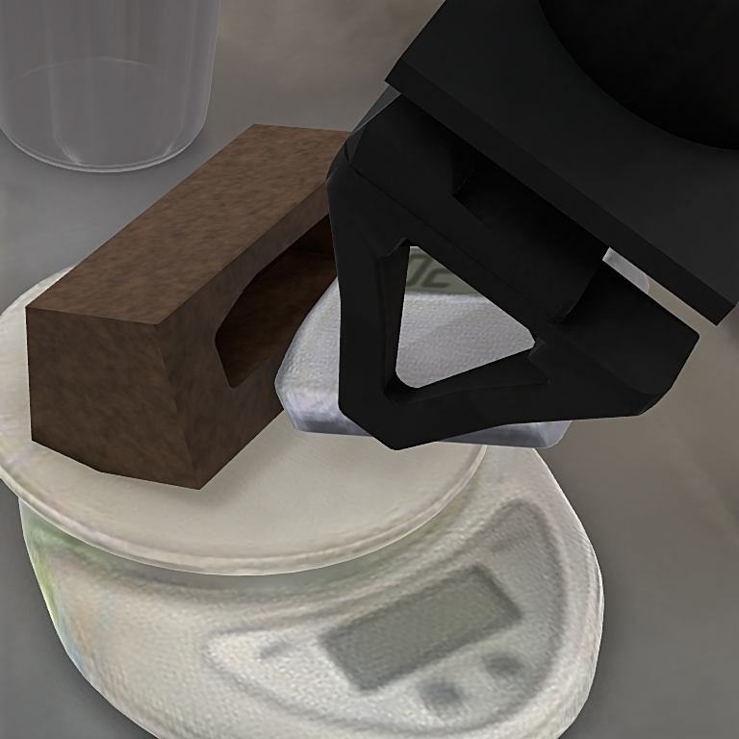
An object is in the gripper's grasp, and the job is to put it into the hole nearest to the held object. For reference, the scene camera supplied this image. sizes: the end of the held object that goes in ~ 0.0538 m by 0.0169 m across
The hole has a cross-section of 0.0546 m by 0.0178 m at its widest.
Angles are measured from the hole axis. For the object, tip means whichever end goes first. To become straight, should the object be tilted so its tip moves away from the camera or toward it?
It should be tilted so its tip moves away from the camera.
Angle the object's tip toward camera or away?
away
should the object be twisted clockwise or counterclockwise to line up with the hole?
clockwise
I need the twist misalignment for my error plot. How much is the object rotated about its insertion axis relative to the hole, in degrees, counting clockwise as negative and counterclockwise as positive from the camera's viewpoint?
7°
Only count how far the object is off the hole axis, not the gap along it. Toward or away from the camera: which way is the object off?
Away from the camera
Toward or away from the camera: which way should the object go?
Toward the camera
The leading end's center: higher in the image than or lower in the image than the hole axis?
Lower
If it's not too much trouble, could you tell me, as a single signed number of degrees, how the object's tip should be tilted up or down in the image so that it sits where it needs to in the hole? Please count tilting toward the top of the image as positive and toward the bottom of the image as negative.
+4°
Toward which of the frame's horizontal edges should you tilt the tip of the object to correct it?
Toward the top edge
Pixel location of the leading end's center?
(332, 322)
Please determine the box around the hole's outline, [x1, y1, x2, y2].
[215, 196, 372, 382]
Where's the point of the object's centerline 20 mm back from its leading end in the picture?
(418, 326)
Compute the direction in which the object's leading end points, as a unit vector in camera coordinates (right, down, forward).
[-0.86, -0.05, 0.50]
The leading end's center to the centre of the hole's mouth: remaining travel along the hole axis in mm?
5 mm
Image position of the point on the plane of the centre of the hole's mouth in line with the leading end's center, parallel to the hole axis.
(313, 319)
